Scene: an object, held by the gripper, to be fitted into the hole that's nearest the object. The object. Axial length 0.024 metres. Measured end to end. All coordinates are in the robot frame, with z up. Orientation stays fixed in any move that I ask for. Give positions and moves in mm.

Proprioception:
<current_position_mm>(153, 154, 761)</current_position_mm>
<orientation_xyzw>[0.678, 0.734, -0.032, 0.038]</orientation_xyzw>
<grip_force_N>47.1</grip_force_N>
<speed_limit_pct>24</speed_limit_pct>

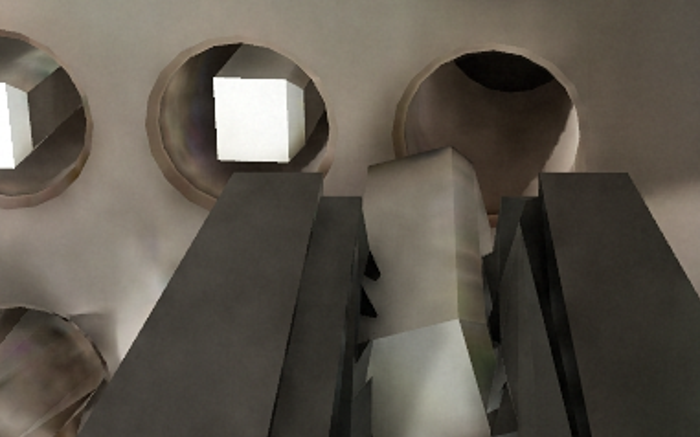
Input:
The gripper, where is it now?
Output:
(153, 154, 761)
